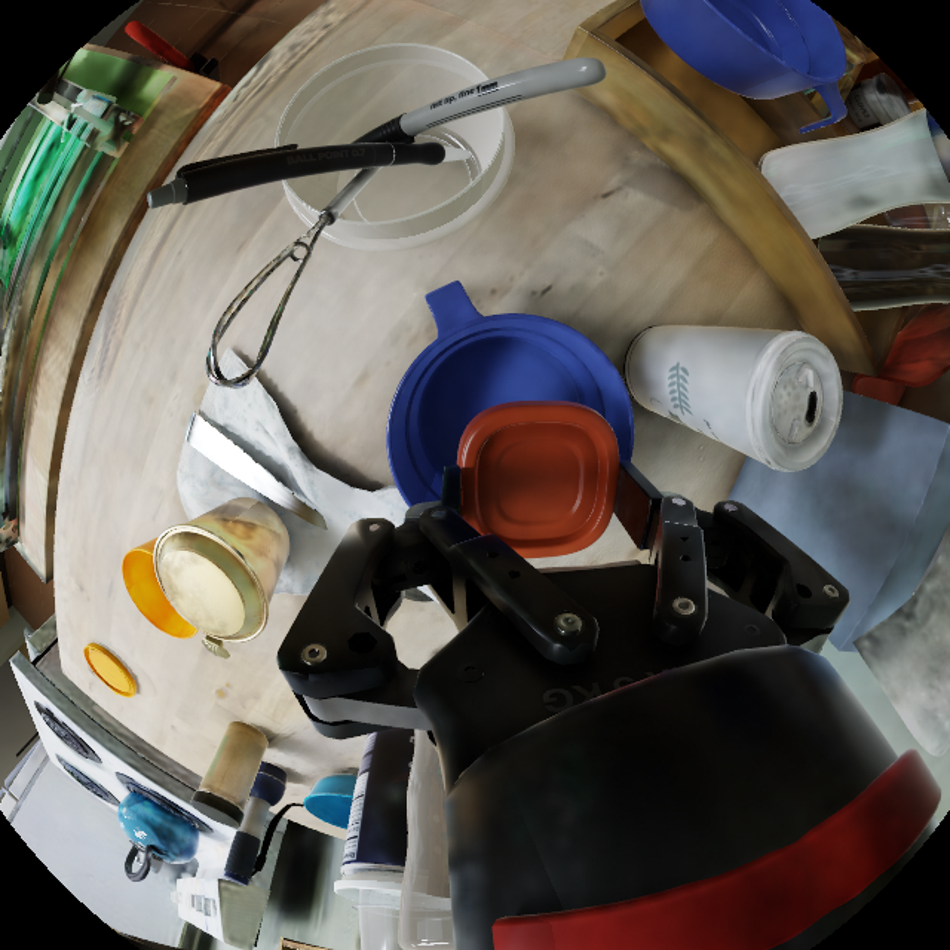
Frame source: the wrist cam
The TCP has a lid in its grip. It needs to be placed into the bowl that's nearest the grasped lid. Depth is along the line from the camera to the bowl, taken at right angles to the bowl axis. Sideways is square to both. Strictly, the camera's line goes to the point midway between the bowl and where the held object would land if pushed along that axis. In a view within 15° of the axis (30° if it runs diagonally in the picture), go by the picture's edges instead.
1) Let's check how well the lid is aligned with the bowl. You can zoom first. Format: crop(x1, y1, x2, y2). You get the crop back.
crop(200, 200, 770, 770)
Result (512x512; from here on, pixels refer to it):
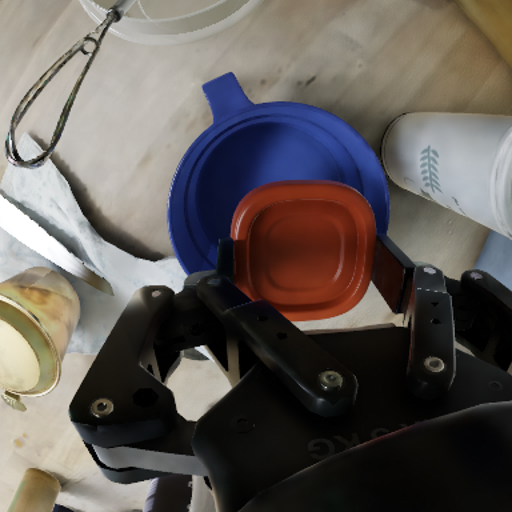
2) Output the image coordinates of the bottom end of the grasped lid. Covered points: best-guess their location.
(303, 251)
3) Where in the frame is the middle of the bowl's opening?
(282, 219)
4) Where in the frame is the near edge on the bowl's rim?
(229, 119)
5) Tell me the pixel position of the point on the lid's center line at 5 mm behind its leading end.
(305, 255)
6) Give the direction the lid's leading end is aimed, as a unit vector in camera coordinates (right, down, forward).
[-0.04, -0.33, 0.94]
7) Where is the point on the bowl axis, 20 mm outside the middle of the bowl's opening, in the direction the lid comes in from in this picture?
(289, 232)
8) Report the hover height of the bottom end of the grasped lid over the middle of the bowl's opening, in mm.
2.0 mm
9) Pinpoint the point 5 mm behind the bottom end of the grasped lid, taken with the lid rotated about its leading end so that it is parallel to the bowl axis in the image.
(305, 255)
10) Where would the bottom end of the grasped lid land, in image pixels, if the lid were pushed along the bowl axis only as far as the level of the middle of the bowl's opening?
(302, 250)
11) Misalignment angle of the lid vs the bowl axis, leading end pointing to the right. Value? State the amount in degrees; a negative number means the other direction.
-1
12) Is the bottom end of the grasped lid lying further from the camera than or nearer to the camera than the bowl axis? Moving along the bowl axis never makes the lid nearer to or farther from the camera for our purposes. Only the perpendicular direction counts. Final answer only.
further
